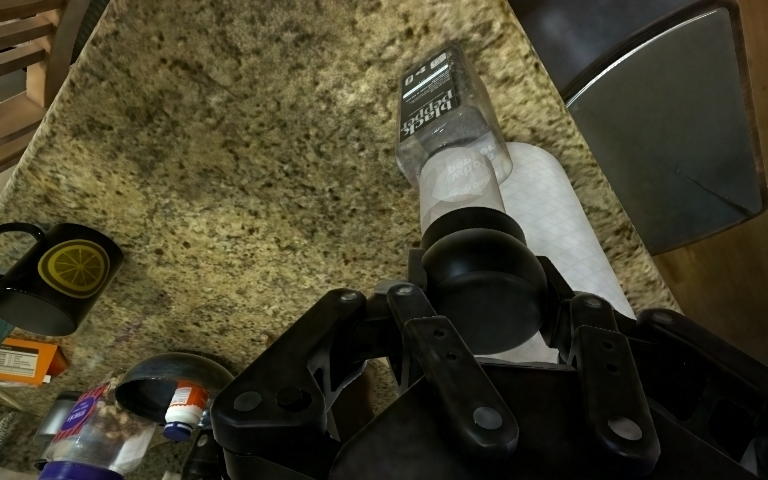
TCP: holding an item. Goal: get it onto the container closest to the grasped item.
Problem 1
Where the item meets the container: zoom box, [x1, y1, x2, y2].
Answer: [340, 140, 550, 350]
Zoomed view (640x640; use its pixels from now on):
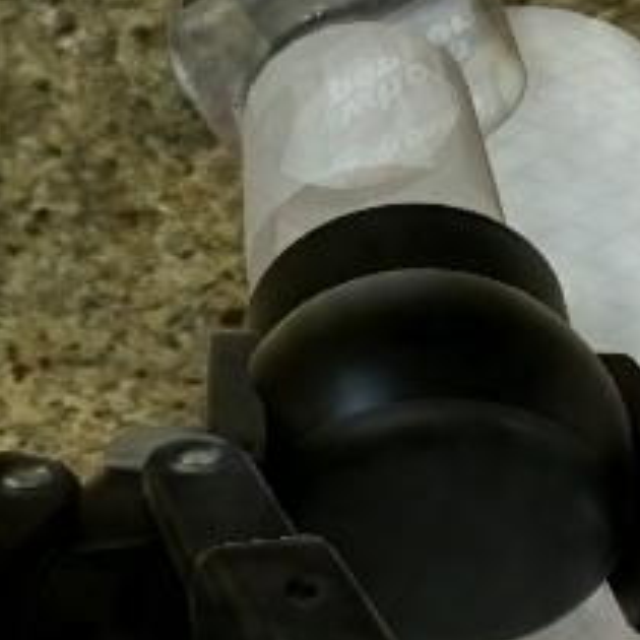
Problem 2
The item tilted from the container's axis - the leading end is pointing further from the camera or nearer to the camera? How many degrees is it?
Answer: further, 6°
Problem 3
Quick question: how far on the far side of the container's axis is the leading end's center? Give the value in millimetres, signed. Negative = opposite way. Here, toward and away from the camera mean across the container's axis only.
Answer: 0.6
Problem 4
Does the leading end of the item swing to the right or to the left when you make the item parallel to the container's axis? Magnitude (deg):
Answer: left, 1°
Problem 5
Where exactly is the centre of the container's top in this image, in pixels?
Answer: [376, 268]
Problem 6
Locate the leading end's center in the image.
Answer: [401, 334]
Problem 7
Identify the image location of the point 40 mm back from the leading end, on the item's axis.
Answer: [429, 536]
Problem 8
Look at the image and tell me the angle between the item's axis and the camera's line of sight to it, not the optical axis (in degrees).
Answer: 39°
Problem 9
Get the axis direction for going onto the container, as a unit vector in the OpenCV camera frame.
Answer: [0.05, -0.69, 0.72]
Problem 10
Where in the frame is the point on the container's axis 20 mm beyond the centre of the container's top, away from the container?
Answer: [390, 358]
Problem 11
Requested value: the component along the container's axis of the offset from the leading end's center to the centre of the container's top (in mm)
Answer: 14.7 mm
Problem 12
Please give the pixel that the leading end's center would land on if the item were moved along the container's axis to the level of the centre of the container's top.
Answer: [390, 269]
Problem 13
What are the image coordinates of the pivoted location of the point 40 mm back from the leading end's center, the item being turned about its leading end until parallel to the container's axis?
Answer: [437, 557]
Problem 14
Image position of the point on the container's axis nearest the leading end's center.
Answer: [386, 333]
